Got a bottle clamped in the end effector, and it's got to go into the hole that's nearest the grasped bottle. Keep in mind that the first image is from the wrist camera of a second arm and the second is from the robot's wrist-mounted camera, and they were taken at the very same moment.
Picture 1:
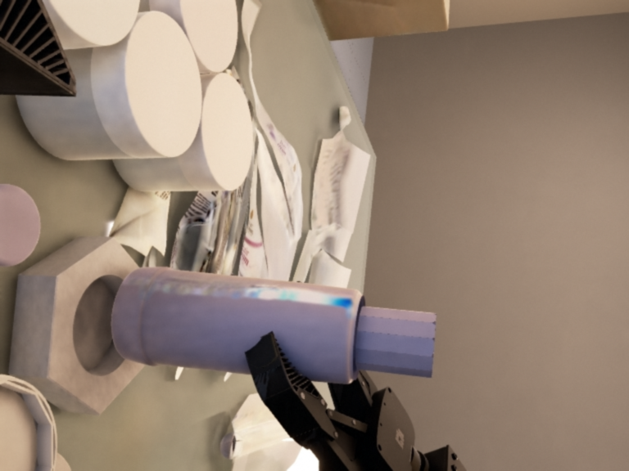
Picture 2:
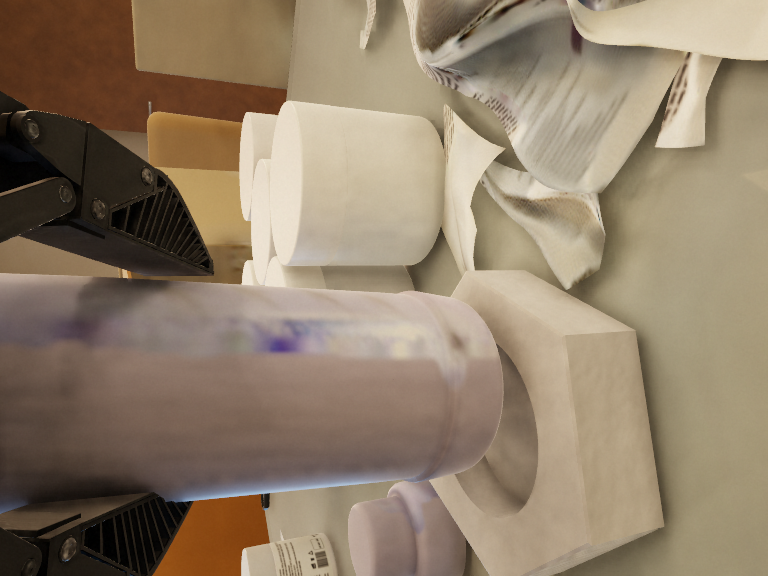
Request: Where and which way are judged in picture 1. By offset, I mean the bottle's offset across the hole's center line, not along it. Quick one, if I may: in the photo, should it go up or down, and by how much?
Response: Down, 10.2 mm
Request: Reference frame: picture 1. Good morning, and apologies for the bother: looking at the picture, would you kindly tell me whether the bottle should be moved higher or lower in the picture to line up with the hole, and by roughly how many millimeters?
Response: Lower, by 10.2 mm
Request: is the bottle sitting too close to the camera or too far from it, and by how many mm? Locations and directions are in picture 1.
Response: too far from the camera, 15.4 mm
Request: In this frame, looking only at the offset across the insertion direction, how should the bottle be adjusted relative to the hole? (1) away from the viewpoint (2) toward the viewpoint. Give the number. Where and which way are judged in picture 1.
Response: 2
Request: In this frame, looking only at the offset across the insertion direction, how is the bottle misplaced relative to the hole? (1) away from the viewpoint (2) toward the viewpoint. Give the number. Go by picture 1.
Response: 1
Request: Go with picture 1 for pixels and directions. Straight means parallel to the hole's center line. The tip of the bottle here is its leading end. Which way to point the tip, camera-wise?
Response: Away from the camera.
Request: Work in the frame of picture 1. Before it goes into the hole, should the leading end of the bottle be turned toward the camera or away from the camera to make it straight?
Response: away
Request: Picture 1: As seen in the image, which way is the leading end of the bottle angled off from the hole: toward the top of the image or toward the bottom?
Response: top
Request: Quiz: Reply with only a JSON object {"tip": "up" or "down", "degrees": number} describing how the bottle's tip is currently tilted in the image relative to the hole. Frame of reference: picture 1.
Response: {"tip": "up", "degrees": 2.4}
